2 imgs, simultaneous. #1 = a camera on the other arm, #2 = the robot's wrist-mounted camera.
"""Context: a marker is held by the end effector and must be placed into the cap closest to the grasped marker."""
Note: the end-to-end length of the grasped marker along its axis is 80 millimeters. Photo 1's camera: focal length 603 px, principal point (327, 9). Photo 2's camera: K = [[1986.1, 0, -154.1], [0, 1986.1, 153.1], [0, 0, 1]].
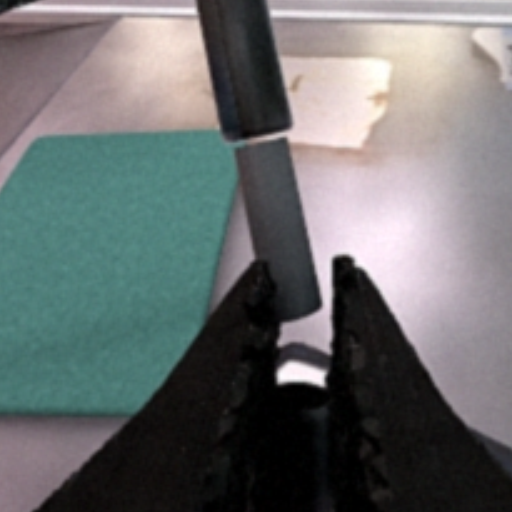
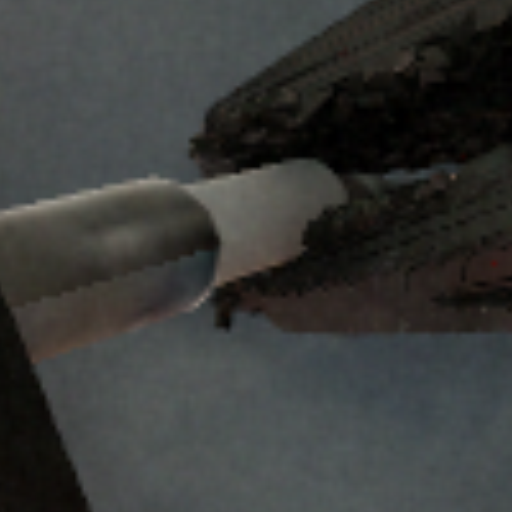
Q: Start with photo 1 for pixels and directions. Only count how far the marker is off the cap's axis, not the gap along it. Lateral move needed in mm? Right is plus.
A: 1 mm

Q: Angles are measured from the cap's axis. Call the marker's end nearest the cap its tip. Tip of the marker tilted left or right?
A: Right

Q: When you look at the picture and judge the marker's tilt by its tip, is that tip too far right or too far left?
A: The tip is too far right.

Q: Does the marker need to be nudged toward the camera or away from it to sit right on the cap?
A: Away from it

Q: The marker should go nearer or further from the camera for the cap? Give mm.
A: Further, 3 mm.

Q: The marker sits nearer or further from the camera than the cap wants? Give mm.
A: Nearer, 3 mm.
